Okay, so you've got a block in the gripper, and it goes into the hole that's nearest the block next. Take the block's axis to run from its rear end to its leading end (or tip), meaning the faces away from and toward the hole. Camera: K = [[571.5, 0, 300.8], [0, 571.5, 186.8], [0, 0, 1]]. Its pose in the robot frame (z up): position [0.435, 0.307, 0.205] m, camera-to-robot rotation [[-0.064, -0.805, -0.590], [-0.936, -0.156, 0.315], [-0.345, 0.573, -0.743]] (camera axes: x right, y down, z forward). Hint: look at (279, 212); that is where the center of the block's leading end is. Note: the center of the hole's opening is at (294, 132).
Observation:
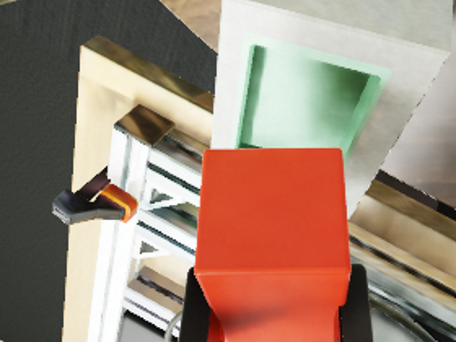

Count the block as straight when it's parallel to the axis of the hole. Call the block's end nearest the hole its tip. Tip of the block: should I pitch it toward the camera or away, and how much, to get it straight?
Toward, 2°
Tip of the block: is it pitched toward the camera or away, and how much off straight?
Away, 2°
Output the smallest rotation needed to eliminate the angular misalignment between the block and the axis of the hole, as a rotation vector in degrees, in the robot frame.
[-9, 1, -4]
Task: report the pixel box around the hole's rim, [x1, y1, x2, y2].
[231, 43, 382, 195]
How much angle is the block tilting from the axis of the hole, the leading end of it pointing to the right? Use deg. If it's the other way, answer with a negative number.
-10
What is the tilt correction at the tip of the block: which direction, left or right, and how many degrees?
Right, 10°
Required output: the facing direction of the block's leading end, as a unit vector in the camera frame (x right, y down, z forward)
[-0.01, -0.86, 0.51]
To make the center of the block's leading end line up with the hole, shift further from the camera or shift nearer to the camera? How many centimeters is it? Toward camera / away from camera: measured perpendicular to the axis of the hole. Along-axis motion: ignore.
0.01 cm further
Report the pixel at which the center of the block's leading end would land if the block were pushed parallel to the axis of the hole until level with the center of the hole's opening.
(295, 132)
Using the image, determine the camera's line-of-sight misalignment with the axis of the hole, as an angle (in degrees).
56
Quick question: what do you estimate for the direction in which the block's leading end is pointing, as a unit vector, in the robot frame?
[0.40, 0.30, -0.87]
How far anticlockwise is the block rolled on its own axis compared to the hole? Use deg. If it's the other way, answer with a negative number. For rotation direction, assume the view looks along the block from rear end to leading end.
+11
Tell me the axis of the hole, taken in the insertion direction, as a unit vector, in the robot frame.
[0.39, 0.14, -0.91]
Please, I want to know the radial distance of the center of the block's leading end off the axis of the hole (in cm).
0.02
